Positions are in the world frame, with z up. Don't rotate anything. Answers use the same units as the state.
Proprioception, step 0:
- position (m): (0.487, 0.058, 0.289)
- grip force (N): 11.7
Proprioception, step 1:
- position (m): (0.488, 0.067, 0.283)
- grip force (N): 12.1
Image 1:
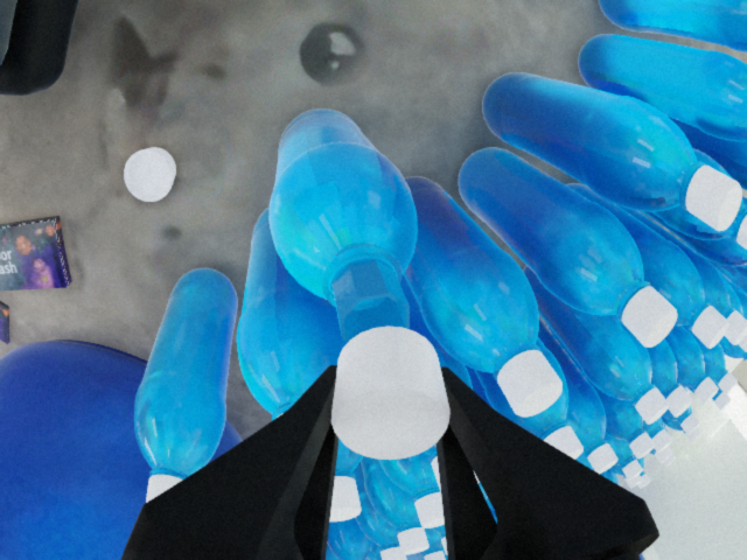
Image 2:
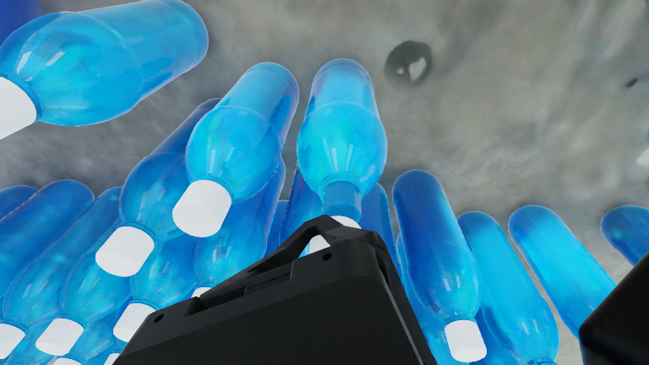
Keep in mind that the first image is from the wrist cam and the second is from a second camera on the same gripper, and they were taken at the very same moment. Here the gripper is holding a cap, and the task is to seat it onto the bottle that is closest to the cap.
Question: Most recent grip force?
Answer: 12.1 N

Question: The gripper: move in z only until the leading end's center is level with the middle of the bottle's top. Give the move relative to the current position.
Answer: (0.000, 0.000, -0.018)
